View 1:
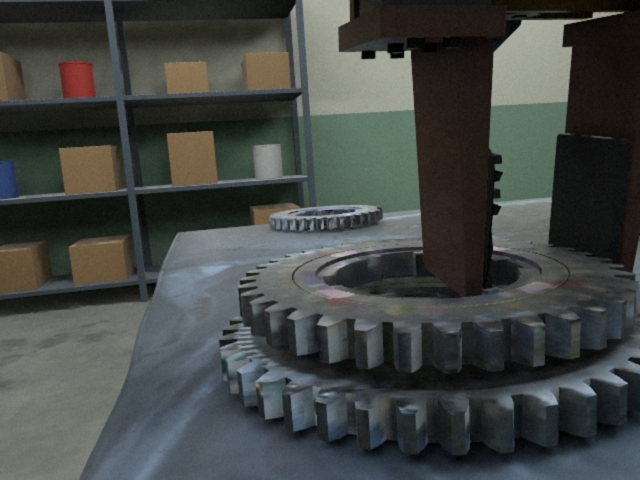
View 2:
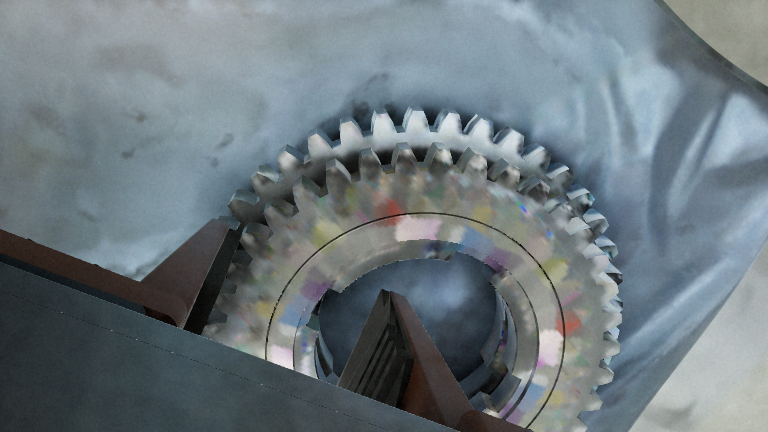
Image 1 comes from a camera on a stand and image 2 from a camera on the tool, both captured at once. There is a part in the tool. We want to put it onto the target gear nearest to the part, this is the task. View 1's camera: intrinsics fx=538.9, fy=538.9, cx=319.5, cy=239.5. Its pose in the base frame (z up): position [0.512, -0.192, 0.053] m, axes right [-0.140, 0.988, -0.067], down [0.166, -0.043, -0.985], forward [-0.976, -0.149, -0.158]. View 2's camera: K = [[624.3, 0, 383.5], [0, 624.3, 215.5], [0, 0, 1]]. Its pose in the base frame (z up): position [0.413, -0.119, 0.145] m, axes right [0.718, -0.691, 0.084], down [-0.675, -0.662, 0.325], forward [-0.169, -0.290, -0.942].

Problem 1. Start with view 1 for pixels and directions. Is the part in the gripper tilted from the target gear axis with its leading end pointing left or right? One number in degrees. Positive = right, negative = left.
-1

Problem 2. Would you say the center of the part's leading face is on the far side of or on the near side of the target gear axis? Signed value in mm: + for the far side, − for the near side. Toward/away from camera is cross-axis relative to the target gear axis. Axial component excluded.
0

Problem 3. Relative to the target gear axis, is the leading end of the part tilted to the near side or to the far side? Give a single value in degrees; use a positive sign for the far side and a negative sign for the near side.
1

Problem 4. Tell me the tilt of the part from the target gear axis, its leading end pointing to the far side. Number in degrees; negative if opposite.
1
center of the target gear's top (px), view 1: [425, 313]
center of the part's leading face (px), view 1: [425, 302]
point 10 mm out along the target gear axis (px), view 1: [423, 276]
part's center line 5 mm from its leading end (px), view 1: [424, 284]
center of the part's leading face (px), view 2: [412, 335]
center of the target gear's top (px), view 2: [412, 328]
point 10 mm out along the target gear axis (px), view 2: [418, 350]
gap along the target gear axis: 3 mm
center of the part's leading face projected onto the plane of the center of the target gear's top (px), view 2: [411, 329]
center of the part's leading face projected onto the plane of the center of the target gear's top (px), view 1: [425, 313]
